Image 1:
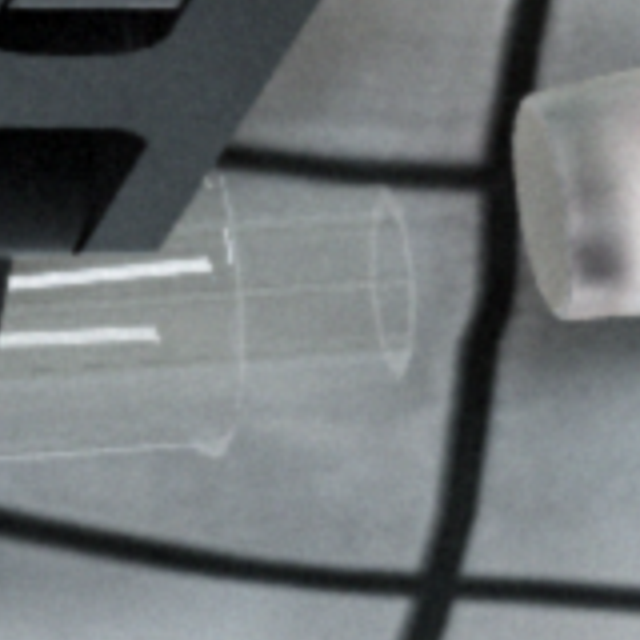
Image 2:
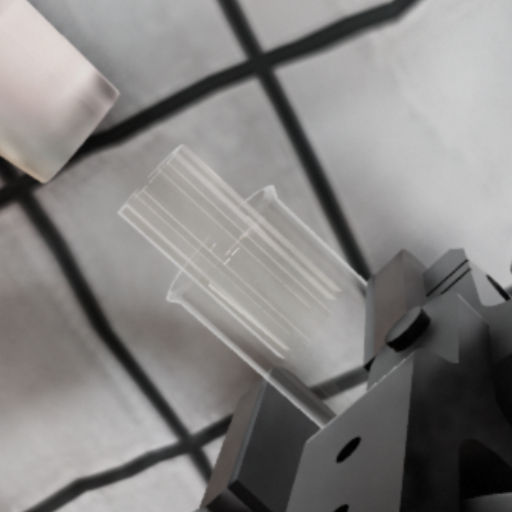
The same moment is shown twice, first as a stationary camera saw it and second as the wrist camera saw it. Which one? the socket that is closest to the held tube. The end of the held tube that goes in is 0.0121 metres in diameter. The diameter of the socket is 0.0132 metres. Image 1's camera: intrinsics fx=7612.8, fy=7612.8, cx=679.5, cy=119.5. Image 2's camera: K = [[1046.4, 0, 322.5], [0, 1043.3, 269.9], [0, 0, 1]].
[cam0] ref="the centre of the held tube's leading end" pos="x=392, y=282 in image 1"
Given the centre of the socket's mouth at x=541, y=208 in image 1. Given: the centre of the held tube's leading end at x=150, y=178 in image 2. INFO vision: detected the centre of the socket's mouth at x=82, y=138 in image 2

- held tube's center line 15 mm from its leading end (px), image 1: x=167, y=299
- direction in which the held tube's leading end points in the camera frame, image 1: [0.96, -0.07, 0.26]
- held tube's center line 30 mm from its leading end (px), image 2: x=313, y=327
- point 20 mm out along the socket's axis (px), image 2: x=205, y=238
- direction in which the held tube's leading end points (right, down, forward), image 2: [-0.71, -0.66, -0.23]
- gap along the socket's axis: 10.0 mm
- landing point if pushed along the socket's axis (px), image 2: x=88, y=128
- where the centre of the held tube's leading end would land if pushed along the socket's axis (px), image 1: x=540, y=258
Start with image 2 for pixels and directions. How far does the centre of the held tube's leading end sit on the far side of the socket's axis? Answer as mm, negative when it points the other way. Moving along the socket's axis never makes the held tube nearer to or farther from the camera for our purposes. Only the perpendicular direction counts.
4.0
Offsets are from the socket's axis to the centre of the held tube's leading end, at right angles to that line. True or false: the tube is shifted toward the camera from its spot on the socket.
False
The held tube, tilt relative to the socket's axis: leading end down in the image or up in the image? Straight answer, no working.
up
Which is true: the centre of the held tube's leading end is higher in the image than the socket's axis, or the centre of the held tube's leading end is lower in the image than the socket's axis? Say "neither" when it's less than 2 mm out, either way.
neither
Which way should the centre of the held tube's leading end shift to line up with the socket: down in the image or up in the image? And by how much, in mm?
down, 1.5 mm
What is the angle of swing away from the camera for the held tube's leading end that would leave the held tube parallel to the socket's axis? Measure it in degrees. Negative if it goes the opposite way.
-4
